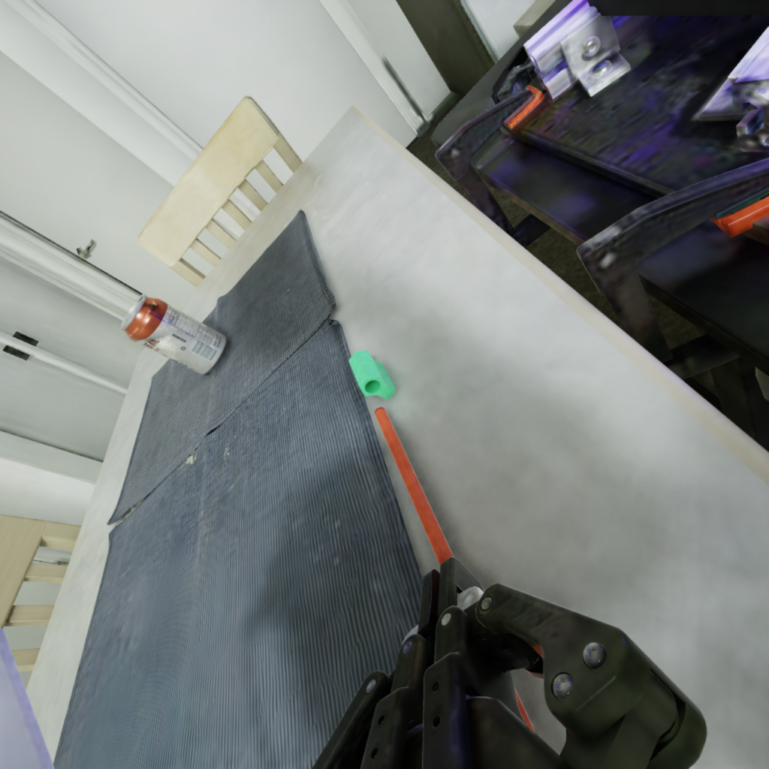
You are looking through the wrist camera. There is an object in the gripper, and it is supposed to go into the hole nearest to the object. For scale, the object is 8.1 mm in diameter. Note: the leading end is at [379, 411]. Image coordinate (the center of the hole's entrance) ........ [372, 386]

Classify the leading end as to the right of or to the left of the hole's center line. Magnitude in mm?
left, 2.4 mm
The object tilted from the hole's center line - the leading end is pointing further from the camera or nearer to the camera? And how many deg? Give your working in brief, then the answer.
If it were straight, the object would be seen about 45° from end-on
It's seen about 45° from end-on
Its tail end leans 45 - 45 = 0°
Final answer: 0°
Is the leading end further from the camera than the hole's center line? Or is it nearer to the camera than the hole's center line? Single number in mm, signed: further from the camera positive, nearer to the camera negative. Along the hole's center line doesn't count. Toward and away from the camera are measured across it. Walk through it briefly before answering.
Leading end at [379, 411], hole at [372, 386]
Gap along the axis ≈ 20.6 mm
Pushed straight in, it lands at [371, 393]
Its miss has a component of 5.6 px further from the camera
Scale that way ≈ 1.03 px/mm
Offset = 5.6 / 1.03 = 5.4 mm
Final answer: +5.4
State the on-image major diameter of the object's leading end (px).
12 px
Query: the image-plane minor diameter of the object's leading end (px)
8 px
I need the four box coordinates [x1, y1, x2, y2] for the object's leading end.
[374, 406, 385, 415]
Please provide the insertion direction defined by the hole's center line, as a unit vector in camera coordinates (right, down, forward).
[-0.29, -0.60, 0.75]
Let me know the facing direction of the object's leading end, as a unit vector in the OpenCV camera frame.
[-0.30, -0.60, 0.74]
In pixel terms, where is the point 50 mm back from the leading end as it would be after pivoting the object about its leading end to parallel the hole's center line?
[403, 465]
